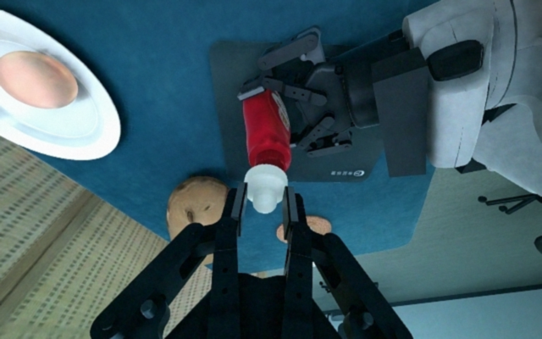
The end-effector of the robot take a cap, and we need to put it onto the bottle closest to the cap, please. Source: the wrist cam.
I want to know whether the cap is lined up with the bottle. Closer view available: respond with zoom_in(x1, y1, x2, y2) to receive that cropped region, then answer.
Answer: zoom_in(200, 120, 300, 220)
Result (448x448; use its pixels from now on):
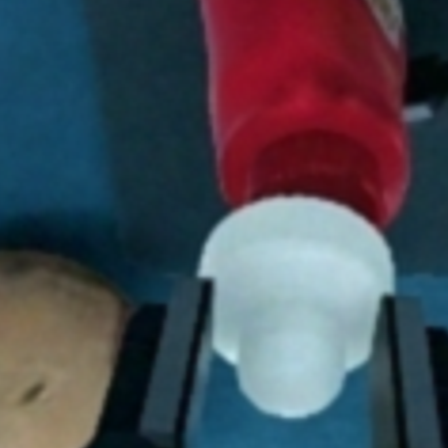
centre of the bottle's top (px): (317, 220)
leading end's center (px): (297, 271)
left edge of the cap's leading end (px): (201, 271)
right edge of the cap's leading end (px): (393, 270)
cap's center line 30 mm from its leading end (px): (290, 386)
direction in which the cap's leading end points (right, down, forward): [0.02, -0.63, 0.78]
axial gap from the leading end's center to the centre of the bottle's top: 11.8 mm
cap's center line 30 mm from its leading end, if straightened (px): (300, 393)
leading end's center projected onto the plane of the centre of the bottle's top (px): (295, 231)

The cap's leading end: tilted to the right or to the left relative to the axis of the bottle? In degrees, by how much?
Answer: right, 3.5 degrees

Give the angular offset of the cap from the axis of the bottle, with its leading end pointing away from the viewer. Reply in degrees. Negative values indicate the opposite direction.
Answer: +4.1

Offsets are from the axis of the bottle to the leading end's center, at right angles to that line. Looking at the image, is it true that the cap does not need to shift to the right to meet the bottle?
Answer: No

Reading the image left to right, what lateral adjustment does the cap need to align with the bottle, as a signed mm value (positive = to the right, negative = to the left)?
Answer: +4.5 mm

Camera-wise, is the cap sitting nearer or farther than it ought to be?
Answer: farther
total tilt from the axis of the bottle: 5.4 degrees
